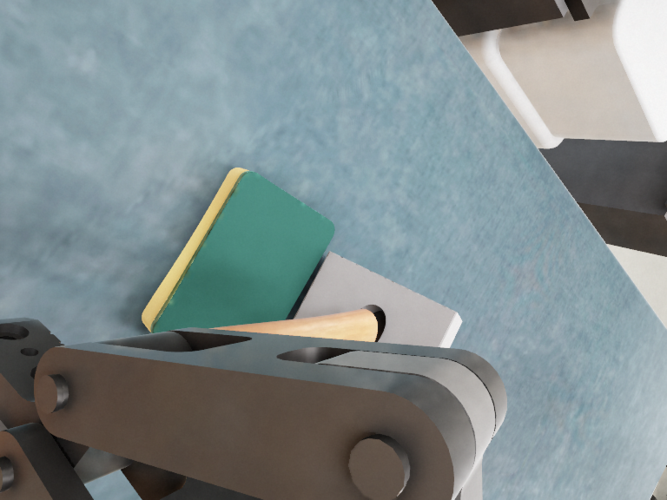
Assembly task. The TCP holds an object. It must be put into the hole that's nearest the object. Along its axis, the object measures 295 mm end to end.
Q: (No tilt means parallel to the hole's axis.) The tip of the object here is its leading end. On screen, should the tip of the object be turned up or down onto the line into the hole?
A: down
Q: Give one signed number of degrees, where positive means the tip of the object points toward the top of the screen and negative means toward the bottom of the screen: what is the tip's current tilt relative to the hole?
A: 15
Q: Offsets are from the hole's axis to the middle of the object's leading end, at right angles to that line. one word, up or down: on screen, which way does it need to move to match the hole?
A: up
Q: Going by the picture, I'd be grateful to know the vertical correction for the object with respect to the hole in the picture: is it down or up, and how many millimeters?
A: Up, 4.3 mm
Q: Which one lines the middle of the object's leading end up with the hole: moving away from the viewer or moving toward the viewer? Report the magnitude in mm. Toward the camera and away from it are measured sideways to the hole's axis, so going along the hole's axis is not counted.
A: Away, 5.4 mm
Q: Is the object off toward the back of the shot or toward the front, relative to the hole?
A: Toward the front
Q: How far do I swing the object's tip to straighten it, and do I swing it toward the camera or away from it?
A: 7°, away from the camera
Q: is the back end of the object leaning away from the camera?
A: yes
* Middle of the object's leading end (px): (360, 333)
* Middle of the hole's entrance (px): (366, 327)
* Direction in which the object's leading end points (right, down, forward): [0.51, 0.04, 0.86]
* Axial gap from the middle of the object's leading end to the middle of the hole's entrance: 25.7 mm
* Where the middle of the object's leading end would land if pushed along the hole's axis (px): (372, 337)
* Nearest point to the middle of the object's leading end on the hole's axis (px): (354, 322)
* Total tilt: 17°
